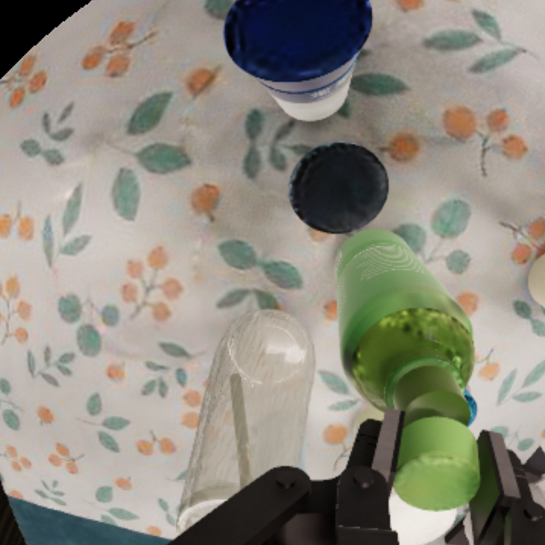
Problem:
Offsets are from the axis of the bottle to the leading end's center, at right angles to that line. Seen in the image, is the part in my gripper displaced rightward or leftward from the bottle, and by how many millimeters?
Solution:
Leftward, 3.3 mm
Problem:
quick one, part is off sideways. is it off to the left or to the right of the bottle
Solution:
to the left
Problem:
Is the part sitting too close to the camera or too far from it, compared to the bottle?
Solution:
Too far
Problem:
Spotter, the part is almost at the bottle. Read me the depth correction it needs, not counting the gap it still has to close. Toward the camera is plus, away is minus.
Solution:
+5.2 mm
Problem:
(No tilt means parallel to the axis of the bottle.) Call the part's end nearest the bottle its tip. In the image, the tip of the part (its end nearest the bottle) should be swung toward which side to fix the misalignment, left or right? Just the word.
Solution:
left
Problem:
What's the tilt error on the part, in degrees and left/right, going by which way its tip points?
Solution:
13° right
